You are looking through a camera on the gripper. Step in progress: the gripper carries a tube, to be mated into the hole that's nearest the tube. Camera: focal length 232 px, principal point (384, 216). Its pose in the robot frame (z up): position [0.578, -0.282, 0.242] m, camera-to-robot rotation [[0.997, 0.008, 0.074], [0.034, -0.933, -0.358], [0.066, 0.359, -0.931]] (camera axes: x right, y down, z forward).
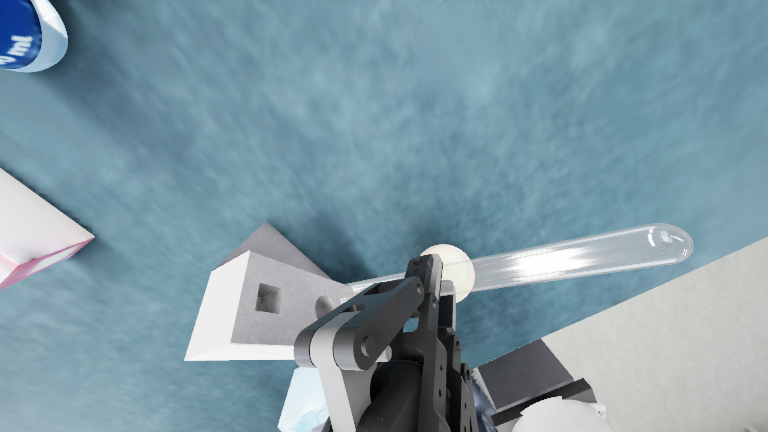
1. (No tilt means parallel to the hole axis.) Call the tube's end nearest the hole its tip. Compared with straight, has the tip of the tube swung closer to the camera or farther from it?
farther
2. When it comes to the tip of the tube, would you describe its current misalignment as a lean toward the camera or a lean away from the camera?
Away
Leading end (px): (347, 296)
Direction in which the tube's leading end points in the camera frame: [-0.86, 0.28, 0.43]
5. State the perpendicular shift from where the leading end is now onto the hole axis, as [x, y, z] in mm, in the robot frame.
[-4.8, 1.8, 12.6]
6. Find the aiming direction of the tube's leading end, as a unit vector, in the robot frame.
[-0.82, -0.45, -0.36]
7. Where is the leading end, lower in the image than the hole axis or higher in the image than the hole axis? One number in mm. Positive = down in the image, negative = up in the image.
-4.7
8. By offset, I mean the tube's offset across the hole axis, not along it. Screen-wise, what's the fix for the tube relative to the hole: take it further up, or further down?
Take it further down on the screen.
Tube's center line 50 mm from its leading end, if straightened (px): (399, 276)
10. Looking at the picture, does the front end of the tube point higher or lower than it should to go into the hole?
higher
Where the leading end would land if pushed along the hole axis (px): (334, 301)
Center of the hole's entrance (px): (326, 310)
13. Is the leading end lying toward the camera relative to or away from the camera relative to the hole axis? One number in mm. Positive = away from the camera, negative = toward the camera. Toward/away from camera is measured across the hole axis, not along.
12.8
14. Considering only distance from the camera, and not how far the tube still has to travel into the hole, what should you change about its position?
Move it closer to the camera
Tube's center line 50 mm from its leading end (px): (400, 287)
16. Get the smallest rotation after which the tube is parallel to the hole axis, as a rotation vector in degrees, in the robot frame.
[-5, 6, 4]
